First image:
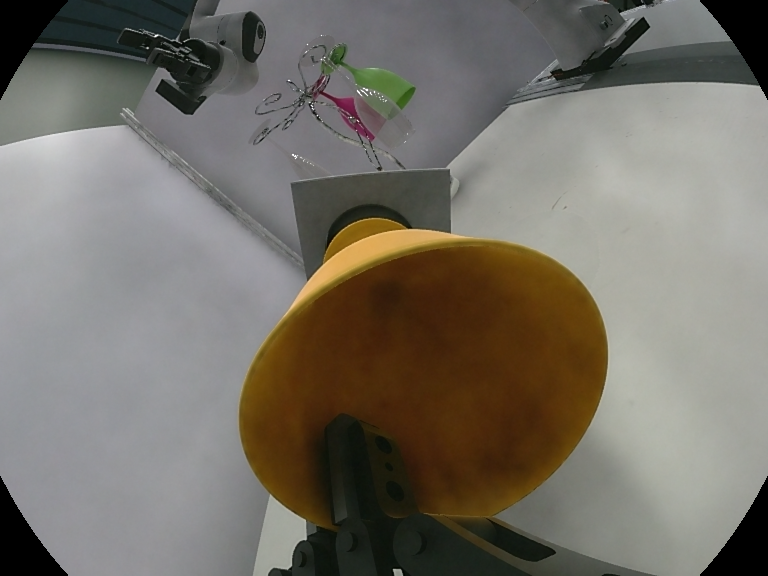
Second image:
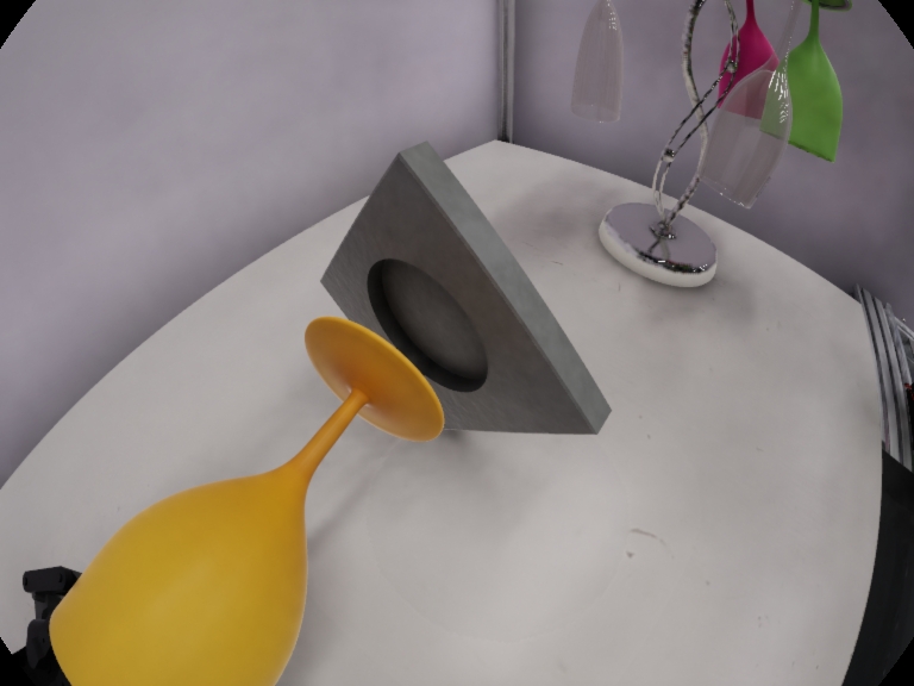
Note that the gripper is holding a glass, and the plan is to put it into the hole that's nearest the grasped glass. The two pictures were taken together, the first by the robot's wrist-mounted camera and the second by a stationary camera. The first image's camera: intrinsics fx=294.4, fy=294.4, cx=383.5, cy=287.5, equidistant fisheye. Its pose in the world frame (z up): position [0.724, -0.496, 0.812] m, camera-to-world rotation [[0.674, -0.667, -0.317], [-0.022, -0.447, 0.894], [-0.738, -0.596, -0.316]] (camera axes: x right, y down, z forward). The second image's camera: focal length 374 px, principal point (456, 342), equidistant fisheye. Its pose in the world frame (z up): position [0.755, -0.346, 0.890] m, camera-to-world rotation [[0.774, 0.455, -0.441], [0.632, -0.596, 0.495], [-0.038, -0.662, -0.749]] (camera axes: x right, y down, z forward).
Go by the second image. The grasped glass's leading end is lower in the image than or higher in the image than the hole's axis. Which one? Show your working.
Leading end at (370, 383), hole at (421, 330)
Gap along the axis ≈ 34.0 mm
Pushed straight in, it lands at (422, 337)
Its miss has a component of 5.8 px down in the image
Scale that way ≈ 2.1 px/mm
Offset = 5.8 / 2.1 = 2.8 mm
Answer: lower
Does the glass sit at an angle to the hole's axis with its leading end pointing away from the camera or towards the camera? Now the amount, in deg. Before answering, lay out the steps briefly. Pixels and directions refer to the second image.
If it were straight, the glass would be seen about 74° from end-on
It's seen about 65° from end-on
Its back end leans 74 - 65 = 9° towards the camera, so its leading end points away from the camera
Answer: away, 9°
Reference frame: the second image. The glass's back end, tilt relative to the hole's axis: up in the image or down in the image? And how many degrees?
down, 8°
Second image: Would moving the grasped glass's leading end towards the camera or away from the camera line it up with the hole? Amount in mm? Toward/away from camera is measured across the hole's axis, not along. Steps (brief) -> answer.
The second image: leading end at (370, 383), hole at (421, 330)
The first image: leading end at (375, 270), hole at (371, 249)
Let g be the gap along the axis, d the offset away from the second image's camera, and s the offset downward in the second image
s ≈ 2.8 mm
In the second image it looks 32.6 mm out along the axis: 0.89 g + 0.45 d = 32.6
In the first image it looks 15.0 mm out along the axis: 0.33 g + 0.91 d - 0.26 s = 15.0
Solving: g = 34.2 mm, d = 4.9 mm
Answer: towards, 4.9 mm
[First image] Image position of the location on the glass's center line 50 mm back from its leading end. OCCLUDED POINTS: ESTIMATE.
(383, 290)
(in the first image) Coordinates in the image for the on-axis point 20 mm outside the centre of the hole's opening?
(370, 258)
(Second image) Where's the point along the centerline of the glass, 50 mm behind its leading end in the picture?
(300, 469)
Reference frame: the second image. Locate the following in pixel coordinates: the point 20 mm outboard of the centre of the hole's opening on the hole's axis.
(391, 356)
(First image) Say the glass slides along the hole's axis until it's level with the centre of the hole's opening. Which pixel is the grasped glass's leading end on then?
(375, 254)
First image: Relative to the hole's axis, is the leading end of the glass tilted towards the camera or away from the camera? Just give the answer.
away
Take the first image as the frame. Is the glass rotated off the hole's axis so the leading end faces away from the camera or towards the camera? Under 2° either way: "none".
away
